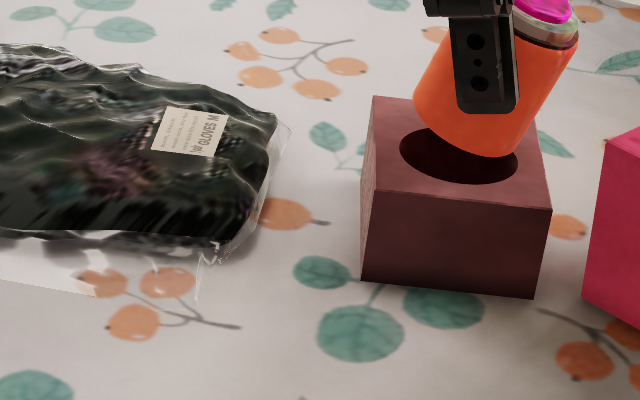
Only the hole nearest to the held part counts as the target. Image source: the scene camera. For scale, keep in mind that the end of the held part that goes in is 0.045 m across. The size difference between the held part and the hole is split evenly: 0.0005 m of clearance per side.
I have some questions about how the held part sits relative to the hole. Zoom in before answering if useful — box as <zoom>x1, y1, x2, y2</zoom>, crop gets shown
<zoom>350, 0, 630, 280</zoom>
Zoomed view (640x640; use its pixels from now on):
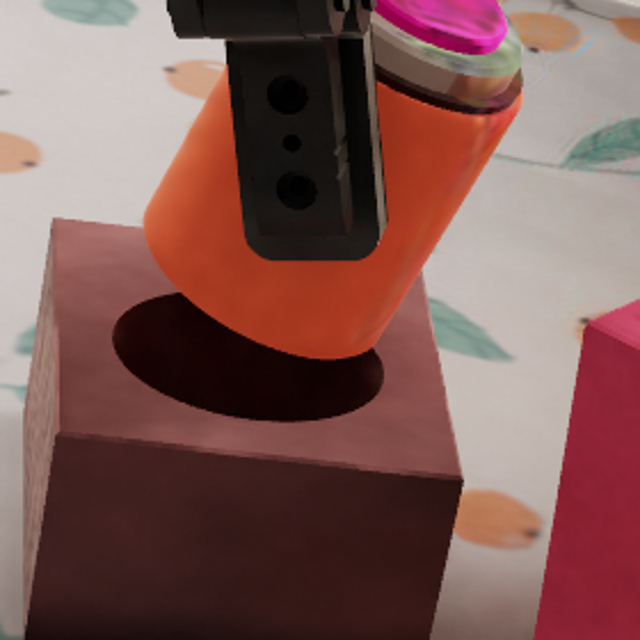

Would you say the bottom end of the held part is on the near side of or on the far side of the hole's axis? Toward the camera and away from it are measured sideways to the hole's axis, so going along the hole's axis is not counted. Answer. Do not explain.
Far side

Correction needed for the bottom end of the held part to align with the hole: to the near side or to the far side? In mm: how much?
11 mm to the near side

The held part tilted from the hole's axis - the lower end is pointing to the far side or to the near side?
Far side

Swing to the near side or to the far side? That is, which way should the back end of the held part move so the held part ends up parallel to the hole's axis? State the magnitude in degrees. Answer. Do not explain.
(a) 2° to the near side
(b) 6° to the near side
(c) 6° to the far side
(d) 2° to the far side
d

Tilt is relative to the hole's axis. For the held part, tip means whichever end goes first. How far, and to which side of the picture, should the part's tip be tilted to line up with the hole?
18° to the right

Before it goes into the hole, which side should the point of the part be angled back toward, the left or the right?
It should be angled back toward the right.
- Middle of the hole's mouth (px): x=248, y=354
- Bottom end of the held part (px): x=259, y=277
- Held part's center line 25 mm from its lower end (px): x=328, y=161
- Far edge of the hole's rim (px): x=259, y=293
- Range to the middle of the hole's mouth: 63.9 cm
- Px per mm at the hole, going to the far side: 2.8
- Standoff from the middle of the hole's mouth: 9 mm
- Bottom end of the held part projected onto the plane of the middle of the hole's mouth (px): x=250, y=325
